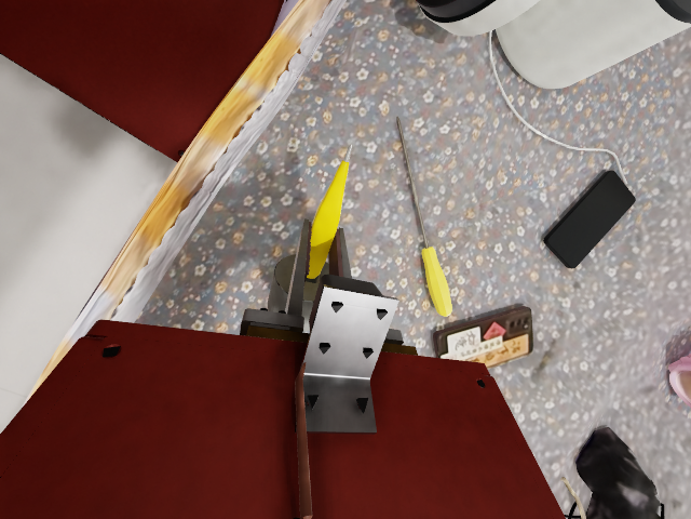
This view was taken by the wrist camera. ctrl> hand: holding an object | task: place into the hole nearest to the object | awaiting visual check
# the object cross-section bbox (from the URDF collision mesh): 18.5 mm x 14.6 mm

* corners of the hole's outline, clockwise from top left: (298, 267), (319, 271), (319, 284), (296, 279)
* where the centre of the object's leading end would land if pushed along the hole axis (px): (308, 275)
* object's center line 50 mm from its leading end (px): (324, 227)
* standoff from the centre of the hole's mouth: 1.3 mm
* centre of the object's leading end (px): (308, 274)
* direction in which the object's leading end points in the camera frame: [-0.32, 0.75, 0.58]
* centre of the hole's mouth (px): (308, 275)

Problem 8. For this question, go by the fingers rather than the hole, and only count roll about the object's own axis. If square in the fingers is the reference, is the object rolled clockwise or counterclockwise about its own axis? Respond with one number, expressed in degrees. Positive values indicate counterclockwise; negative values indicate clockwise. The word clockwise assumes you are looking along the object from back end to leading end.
-3.9
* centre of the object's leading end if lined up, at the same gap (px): (309, 274)
